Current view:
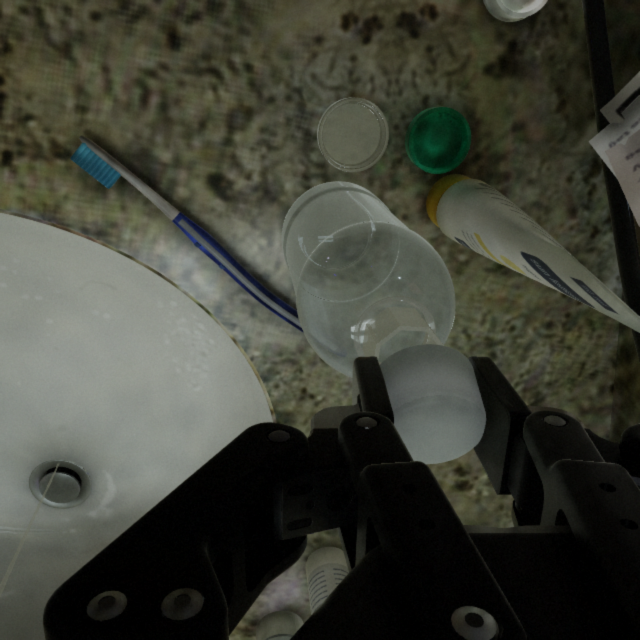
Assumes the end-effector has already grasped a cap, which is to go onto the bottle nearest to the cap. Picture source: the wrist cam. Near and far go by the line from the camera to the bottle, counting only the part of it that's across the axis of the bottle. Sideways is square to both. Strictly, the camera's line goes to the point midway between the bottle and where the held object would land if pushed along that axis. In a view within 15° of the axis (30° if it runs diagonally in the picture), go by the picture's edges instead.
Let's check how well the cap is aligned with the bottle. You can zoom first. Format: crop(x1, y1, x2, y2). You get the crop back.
crop(350, 280, 520, 450)
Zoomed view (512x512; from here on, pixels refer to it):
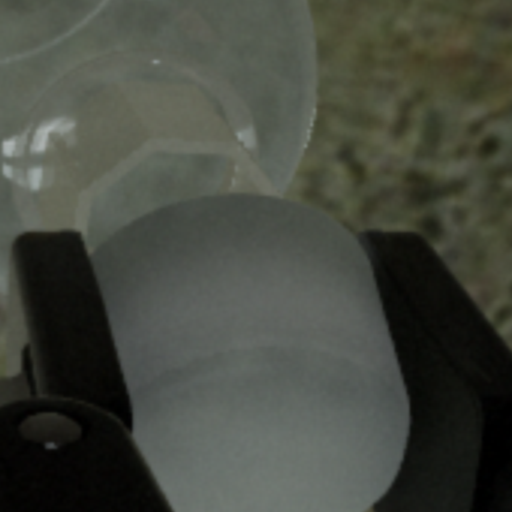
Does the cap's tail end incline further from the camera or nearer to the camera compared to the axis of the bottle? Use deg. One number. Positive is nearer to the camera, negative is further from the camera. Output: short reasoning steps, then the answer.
If it were straight, the cap would be seen about 33° from end-on
It's seen about 47° from end-on
Its tail end leans 47 - 33 = 14° further from the camera, so its leading end points nearer to the camera
Answer: -14
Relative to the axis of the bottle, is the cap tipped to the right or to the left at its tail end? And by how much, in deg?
13° left
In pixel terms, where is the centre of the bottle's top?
[177, 240]
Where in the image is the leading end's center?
[218, 305]
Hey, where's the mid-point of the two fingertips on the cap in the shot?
[207, 323]
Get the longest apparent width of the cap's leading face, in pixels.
311
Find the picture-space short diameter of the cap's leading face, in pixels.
210
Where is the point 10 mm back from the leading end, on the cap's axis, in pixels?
[235, 385]
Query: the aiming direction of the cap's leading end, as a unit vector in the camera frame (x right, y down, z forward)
[-0.02, -0.64, 0.77]
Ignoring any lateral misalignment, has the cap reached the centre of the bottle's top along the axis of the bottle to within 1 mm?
no
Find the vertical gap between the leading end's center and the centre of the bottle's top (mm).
14.6
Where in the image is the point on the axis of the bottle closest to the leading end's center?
[216, 308]
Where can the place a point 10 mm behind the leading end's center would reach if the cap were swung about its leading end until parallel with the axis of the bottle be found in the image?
[249, 358]
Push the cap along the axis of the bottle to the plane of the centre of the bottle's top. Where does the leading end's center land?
[179, 236]
